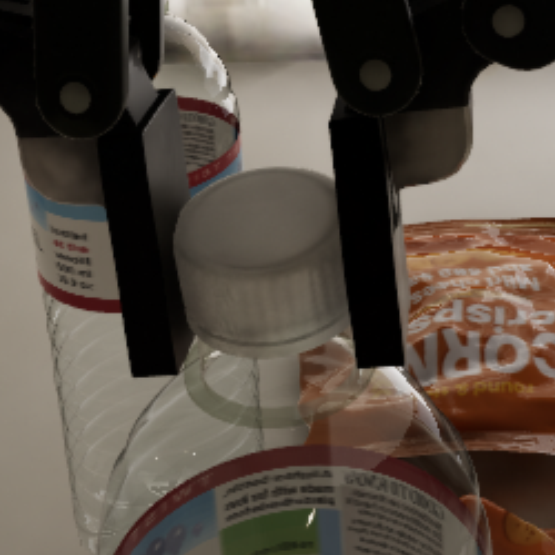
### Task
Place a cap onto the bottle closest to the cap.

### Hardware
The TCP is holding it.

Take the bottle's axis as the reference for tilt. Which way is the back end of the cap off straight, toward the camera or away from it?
Toward the camera, by 7.7°.

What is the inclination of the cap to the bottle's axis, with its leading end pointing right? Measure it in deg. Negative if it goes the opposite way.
4.2

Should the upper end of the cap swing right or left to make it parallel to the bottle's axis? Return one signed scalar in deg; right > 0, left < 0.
4.2
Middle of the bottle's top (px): [279, 358]
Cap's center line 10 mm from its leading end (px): [267, 240]
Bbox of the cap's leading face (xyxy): [185, 234, 367, 359]
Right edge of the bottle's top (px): [374, 348]
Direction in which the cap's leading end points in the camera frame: [0.11, 0.90, 0.43]
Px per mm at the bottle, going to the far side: 3.8
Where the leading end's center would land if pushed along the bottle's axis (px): [282, 358]
